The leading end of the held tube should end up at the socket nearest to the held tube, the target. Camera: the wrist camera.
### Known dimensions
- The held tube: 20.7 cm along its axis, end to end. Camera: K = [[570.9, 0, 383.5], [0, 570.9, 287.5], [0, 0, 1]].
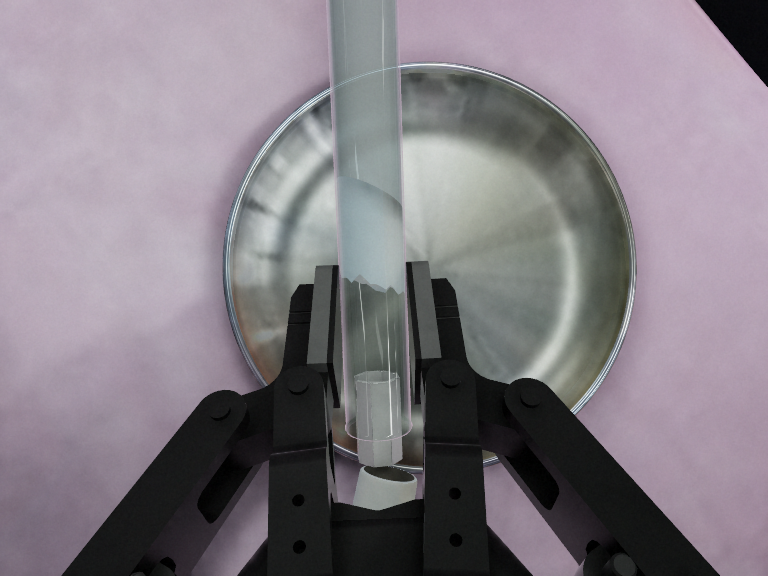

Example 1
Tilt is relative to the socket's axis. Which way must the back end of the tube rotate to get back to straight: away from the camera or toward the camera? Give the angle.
Away from the camera, 12°
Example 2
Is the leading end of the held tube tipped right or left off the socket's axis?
Right
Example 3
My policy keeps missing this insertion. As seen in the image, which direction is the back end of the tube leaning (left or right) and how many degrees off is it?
Left, 12 degrees
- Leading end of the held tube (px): [379, 457]
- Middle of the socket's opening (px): [389, 473]
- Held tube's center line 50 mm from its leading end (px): [373, 300]
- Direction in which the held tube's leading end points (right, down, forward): [0.04, 0.99, 0.14]
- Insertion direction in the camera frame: [-0.18, 0.98, -0.06]
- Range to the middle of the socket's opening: 18.6 cm
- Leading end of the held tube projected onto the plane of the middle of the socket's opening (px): [377, 469]
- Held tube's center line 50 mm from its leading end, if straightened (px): [408, 300]
